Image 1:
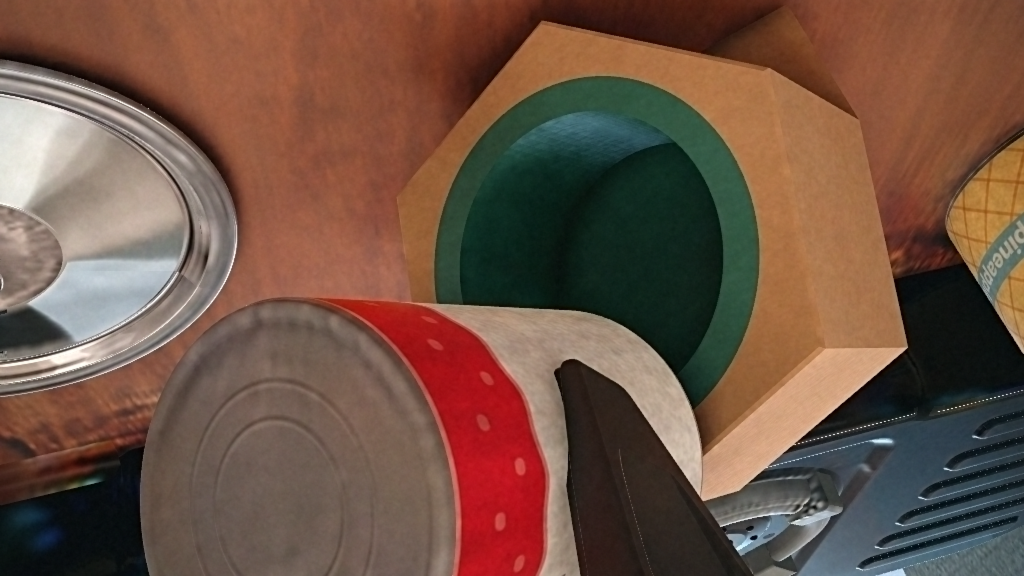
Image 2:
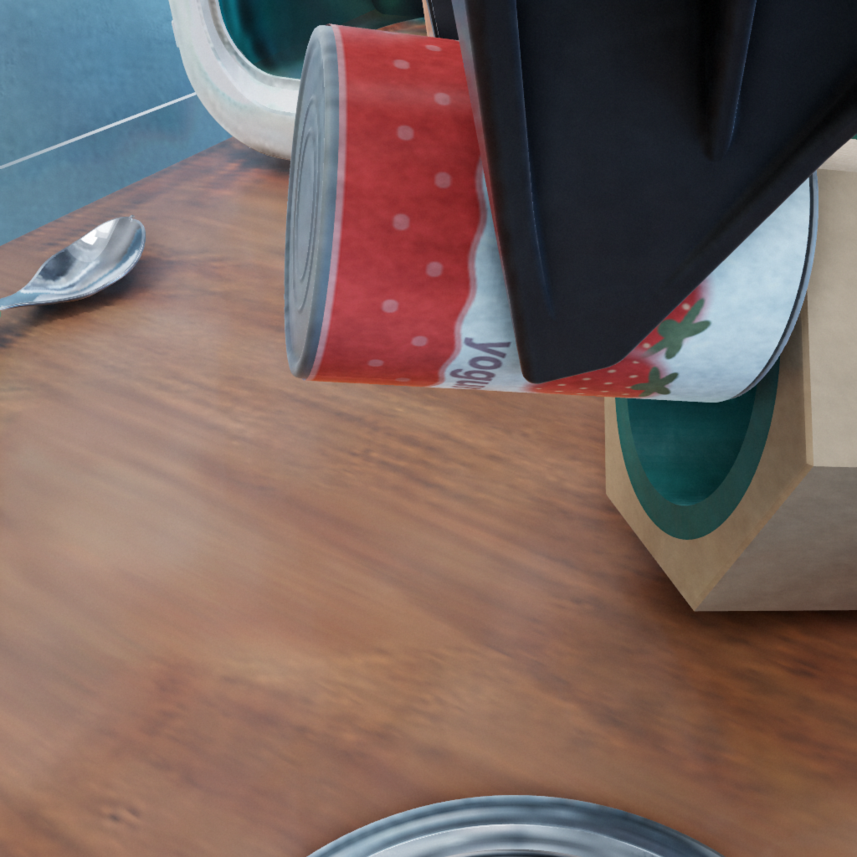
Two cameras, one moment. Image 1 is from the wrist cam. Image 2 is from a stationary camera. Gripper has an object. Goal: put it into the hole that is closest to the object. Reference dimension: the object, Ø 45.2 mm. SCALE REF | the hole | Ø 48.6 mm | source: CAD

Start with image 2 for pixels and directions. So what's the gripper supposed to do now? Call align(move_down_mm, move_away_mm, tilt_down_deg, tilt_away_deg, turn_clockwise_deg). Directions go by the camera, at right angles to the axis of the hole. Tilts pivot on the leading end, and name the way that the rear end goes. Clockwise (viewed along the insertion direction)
align(18.0, 24.7, 1, 0, 0)
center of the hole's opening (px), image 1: [580, 262]
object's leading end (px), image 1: [568, 458]
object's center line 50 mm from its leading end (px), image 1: [346, 498]
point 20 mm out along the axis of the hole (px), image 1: [510, 253]
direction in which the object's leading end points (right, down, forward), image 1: [0.55, 0.04, 0.83]
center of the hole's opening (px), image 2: [684, 359]
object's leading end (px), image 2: [731, 244]
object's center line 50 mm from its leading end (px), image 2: [386, 213]
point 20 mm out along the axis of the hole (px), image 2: [571, 354]
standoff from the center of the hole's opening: 0.6 cm
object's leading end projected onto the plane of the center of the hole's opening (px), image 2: [771, 247]
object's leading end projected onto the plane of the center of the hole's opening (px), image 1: [589, 454]
